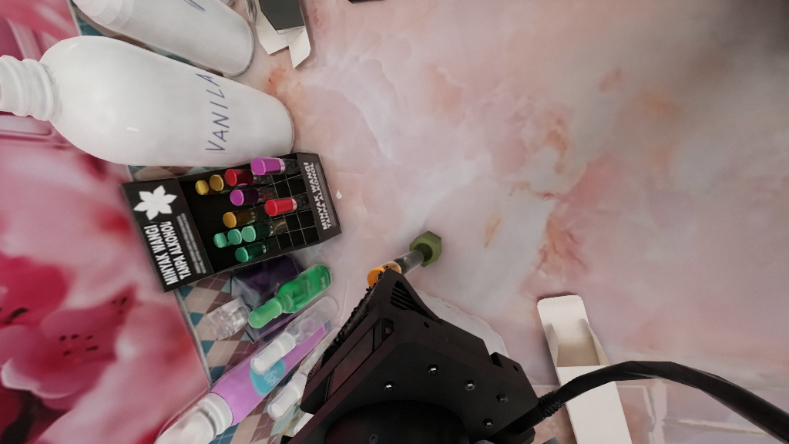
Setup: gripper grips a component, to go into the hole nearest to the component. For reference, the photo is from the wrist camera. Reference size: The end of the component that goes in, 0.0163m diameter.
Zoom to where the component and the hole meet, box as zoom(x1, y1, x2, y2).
zoom(340, 220, 440, 320)
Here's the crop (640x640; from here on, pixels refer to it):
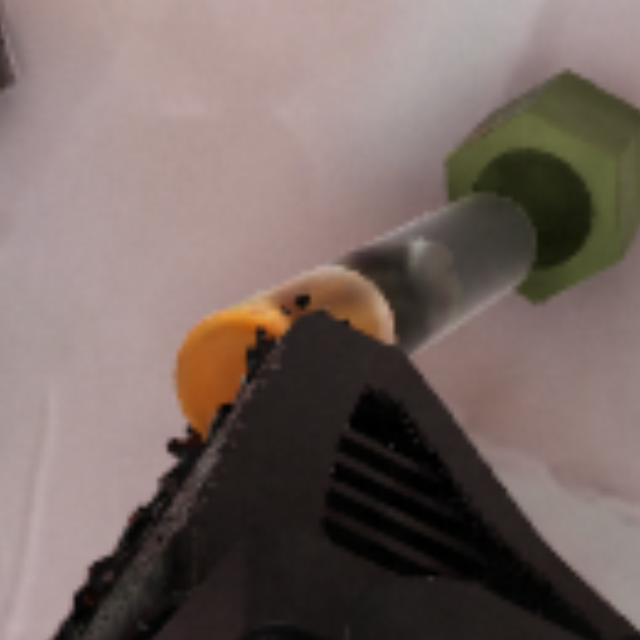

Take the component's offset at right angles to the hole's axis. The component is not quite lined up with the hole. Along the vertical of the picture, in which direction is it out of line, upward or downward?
Downward

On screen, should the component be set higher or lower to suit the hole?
higher

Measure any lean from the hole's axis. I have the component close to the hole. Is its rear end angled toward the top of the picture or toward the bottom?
Top
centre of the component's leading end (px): [490, 241]
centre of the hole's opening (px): [530, 209]
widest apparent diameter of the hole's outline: 128 px
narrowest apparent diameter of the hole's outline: 116 px
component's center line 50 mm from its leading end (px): [366, 311]
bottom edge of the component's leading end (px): [488, 290]
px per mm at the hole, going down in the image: 5.9
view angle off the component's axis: 22 deg
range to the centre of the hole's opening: 26.5 cm
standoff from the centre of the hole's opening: 4.0 mm
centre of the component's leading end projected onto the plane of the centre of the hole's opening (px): [497, 233]
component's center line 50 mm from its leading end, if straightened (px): [394, 359]
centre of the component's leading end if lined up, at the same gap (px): [525, 216]
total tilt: 8 deg
